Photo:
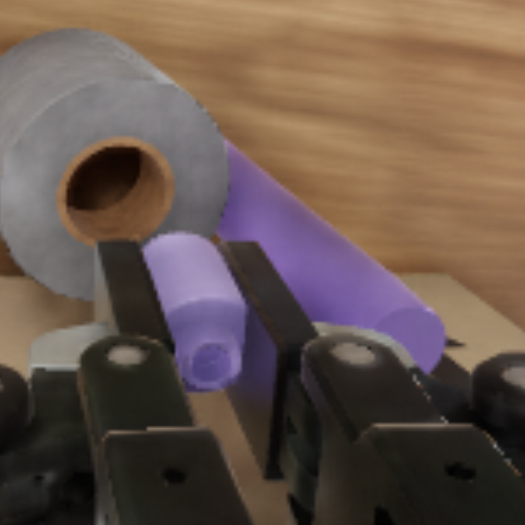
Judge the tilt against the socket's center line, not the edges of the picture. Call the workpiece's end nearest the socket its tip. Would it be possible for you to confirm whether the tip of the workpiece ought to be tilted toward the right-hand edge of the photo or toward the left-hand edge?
It ought to be tilted toward the left-hand edge.
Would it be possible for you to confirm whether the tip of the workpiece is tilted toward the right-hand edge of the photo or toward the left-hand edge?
It is tilted toward the right-hand edge.
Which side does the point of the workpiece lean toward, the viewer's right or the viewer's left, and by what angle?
The viewer's right, 9°
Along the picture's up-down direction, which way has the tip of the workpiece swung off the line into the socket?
Upward
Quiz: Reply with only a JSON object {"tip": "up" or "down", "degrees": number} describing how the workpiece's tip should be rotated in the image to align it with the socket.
{"tip": "down", "degrees": 5}
